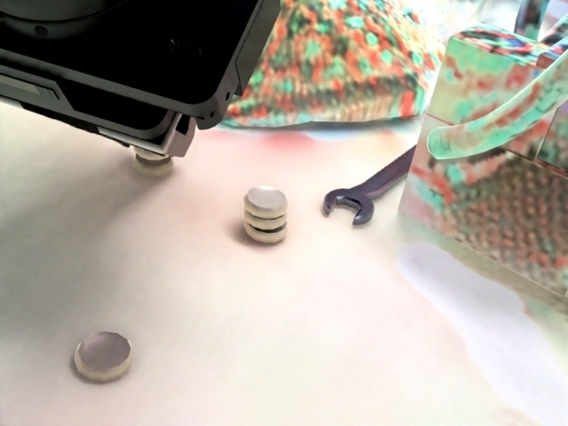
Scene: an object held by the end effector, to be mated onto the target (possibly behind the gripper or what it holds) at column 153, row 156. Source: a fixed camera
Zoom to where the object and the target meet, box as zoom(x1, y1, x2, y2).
zoom(110, 120, 210, 220)
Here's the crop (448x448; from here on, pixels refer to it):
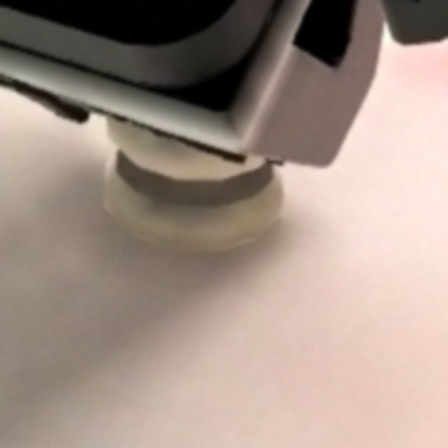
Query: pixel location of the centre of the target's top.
[195, 165]
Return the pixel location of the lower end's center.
[197, 133]
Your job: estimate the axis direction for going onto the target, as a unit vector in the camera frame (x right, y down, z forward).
[-0.14, 0.80, 0.58]
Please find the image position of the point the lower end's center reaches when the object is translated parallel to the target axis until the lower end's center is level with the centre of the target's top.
[196, 164]
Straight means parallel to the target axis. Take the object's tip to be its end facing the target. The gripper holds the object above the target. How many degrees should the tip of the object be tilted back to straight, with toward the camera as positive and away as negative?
+3°
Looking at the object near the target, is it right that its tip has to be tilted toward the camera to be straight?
Yes
